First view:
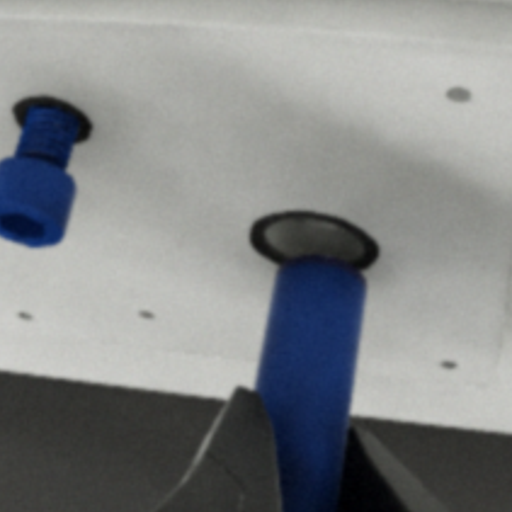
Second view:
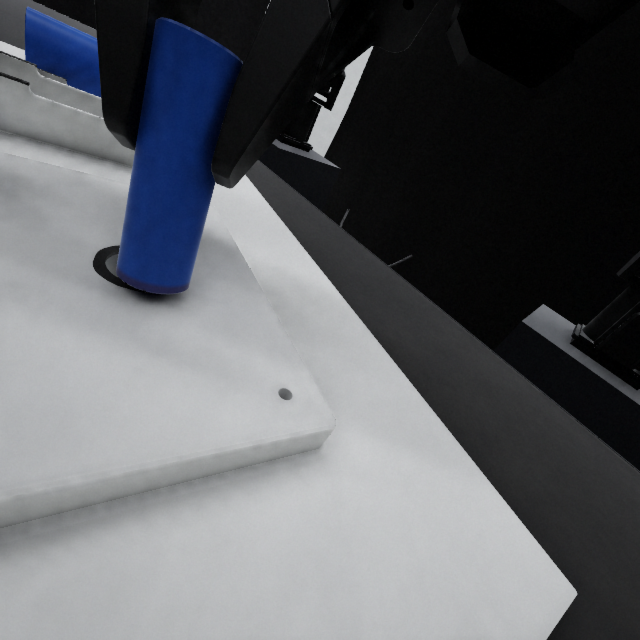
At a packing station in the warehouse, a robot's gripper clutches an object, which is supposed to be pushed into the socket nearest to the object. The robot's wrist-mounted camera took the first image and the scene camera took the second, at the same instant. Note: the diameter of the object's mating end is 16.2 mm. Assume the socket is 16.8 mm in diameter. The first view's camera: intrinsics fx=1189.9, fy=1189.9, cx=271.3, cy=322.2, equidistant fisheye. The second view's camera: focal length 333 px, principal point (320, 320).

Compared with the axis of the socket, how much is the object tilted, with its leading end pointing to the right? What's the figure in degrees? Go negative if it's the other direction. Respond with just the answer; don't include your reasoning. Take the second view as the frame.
0
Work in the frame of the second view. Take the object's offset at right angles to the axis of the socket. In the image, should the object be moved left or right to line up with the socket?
Left
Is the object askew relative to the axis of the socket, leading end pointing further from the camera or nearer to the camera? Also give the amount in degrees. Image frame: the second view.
9° nearer
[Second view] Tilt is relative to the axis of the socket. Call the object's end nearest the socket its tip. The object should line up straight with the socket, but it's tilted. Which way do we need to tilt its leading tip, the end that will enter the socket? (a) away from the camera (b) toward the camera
a
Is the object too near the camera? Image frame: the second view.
Yes
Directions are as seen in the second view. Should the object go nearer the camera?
No
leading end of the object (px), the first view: (321, 280)
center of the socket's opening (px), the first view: (313, 244)
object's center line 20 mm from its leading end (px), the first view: (305, 378)
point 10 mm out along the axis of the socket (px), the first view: (304, 297)
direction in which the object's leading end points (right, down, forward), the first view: [0.16, -0.82, 0.55]
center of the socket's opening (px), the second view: (143, 267)
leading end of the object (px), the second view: (154, 279)
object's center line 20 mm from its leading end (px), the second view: (170, 198)
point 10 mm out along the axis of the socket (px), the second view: (150, 233)
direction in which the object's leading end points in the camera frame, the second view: [-0.37, 0.85, 0.37]
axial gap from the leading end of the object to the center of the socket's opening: 2.3 mm
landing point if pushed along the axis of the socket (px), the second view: (152, 287)
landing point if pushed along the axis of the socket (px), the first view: (323, 268)
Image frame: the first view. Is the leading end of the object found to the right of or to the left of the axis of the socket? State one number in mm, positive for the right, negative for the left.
2.4
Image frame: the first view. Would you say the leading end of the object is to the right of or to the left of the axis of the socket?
right
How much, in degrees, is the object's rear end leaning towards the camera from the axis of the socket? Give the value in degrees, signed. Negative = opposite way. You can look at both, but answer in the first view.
9
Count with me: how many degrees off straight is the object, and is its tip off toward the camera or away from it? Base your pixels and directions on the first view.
9 degrees, away from the camera.
